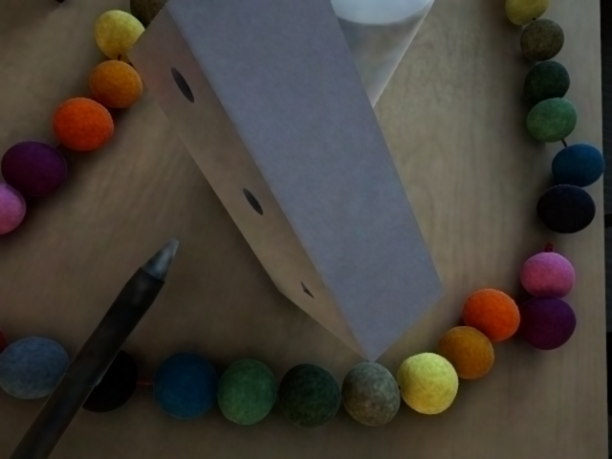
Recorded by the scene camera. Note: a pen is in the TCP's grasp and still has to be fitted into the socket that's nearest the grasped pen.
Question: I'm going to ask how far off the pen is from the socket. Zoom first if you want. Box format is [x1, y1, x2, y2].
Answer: [50, 140, 310, 400]
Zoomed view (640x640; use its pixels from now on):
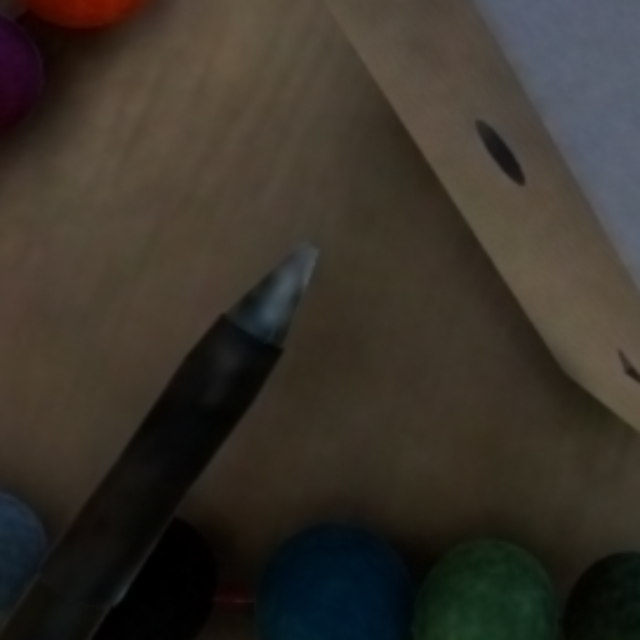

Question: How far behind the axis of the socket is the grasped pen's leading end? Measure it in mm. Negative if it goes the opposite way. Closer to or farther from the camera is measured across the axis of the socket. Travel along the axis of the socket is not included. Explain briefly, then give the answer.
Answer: Leading end at [311, 246], socket at [500, 152]
Gap along the axis ≈ 27.6 mm
Pushed straight in, it lands at [480, 128]
Its miss has a component of 1.3 px away from the viewer
Scale that way ≈ 1.64 px/mm
Offset = 1.3 / 1.64 = 0.8 mm
Answer: 0.8

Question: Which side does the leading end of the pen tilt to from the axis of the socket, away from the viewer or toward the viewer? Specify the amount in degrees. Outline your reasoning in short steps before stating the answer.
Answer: If it were straight, the pen would be seen about 88° from end-on
It's seen about 93° from end-on
Its tail end leans 93 - 88 = 5° away from the viewer, so its leading end points toward the viewer
Answer: Toward, 5°

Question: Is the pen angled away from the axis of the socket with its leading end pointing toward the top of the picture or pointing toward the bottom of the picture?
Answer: Up

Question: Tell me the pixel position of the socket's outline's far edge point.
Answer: [492, 157]

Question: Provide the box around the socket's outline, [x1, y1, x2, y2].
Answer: [475, 118, 525, 185]

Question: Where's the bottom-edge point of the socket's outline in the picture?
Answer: [524, 186]

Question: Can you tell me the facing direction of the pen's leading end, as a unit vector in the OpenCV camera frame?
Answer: [0.53, -0.84, 0.13]

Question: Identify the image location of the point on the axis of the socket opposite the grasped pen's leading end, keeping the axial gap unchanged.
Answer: [331, 272]
